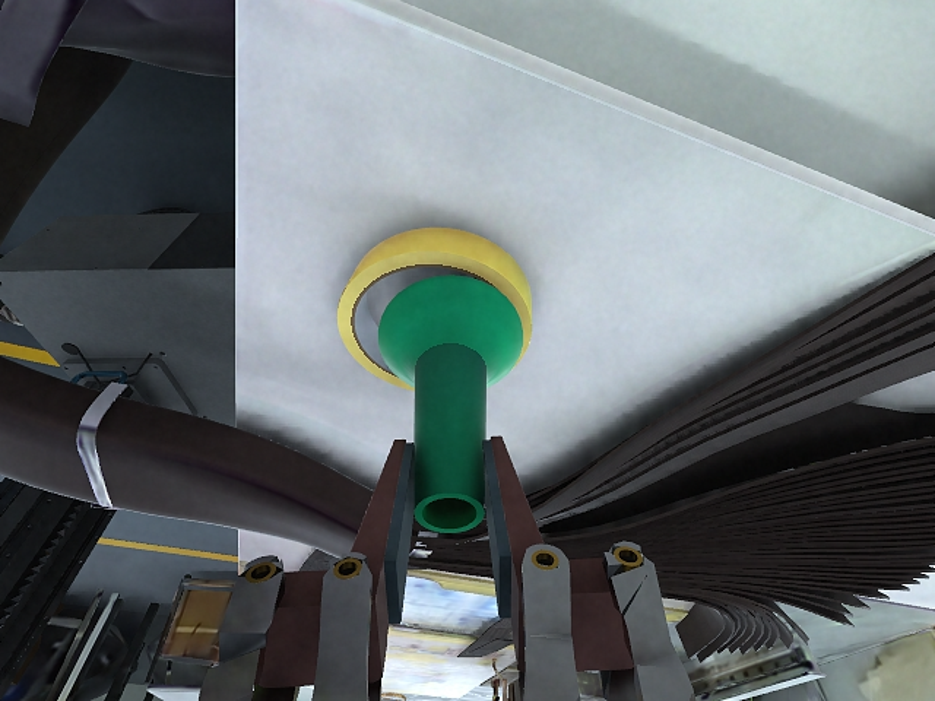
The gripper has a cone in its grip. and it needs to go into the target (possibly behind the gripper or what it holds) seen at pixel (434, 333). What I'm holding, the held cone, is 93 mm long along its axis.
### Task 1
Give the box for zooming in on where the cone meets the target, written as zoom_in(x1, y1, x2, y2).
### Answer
zoom_in(270, 170, 680, 580)
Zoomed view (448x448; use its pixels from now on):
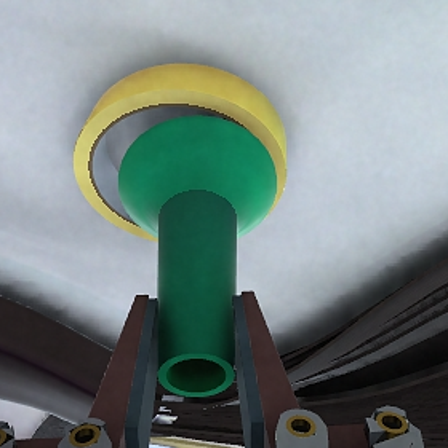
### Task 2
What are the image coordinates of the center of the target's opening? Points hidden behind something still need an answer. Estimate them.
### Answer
(180, 178)
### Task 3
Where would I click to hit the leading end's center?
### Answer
(197, 185)
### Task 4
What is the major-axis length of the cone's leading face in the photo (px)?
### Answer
158
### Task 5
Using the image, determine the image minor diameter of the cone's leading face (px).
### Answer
126
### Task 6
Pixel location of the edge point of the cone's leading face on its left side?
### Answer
(118, 179)
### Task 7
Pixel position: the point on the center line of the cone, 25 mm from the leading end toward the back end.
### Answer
(197, 222)
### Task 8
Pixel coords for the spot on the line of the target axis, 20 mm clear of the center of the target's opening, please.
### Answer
(177, 209)
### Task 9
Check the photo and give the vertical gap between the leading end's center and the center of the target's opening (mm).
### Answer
7.7
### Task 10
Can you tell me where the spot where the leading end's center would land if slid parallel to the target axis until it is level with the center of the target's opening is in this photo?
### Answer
(198, 173)
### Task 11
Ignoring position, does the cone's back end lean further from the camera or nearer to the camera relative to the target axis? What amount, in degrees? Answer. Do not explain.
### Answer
5 degrees nearer
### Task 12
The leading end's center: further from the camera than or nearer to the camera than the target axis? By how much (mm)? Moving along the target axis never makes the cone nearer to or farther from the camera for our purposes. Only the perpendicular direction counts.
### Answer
3.7 mm nearer
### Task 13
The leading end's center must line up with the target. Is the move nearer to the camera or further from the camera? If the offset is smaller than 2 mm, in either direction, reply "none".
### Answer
Further
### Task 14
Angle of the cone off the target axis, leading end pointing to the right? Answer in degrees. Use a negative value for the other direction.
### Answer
-1
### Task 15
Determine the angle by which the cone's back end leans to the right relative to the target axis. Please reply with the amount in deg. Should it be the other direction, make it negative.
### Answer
1
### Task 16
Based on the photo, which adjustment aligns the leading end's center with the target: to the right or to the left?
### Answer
Left
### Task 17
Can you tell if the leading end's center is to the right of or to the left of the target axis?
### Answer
Right
